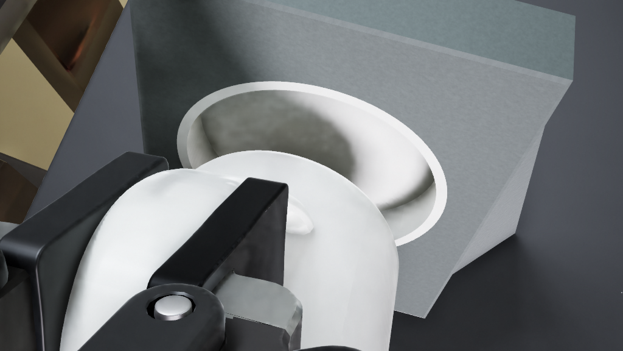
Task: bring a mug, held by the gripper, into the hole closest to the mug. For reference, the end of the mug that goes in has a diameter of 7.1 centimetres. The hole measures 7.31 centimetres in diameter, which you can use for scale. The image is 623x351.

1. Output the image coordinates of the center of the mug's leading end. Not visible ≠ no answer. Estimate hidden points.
(282, 245)
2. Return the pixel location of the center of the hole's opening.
(308, 178)
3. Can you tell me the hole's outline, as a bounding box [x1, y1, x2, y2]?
[186, 90, 436, 247]
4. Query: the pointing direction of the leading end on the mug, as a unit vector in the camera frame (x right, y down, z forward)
[0.24, -0.58, 0.78]
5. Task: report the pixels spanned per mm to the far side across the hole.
2.0
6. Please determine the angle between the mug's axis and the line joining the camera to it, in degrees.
44.3 deg
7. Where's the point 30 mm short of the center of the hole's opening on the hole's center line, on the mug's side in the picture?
(283, 267)
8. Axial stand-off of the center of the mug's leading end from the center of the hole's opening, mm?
14.7 mm
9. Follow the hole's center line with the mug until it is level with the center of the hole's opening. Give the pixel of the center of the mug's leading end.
(294, 204)
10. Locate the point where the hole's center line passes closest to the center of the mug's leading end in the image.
(296, 220)
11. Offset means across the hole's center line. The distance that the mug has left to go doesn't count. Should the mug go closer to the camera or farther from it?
Closer
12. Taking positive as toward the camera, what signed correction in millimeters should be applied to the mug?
+15.9 mm
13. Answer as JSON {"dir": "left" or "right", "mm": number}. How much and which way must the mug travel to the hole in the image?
{"dir": "right", "mm": 1.9}
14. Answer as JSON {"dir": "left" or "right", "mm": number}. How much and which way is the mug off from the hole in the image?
{"dir": "left", "mm": 1.9}
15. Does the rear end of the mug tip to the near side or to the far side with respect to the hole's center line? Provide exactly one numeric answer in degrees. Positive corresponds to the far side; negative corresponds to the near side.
-16.9
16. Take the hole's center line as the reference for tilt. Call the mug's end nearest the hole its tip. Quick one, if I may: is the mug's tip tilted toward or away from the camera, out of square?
Away
